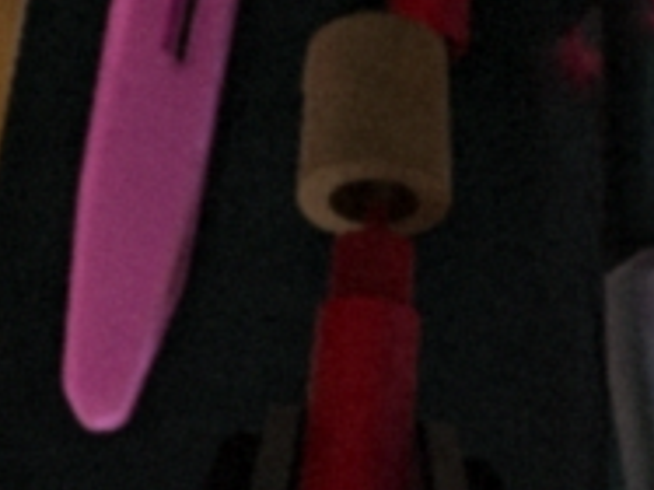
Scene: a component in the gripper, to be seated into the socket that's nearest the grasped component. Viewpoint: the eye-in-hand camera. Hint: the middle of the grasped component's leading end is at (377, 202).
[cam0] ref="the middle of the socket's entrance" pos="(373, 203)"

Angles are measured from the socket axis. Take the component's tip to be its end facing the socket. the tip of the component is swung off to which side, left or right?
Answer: right

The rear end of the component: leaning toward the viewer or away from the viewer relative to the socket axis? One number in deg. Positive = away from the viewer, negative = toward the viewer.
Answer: 5

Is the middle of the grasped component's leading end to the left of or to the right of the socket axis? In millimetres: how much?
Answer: Right, 0.8 mm

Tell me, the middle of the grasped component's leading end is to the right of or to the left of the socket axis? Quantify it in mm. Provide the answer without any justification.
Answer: Right, 0.8 mm
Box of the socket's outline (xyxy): [327, 178, 420, 225]
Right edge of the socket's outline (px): (420, 204)
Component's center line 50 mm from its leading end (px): (354, 472)
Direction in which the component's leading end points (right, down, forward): [0.09, -0.84, 0.54]
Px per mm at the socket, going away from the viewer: 2.6

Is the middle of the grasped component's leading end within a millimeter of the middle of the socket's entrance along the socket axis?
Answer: Yes
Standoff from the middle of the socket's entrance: 0.9 mm
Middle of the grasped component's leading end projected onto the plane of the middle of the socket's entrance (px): (378, 198)
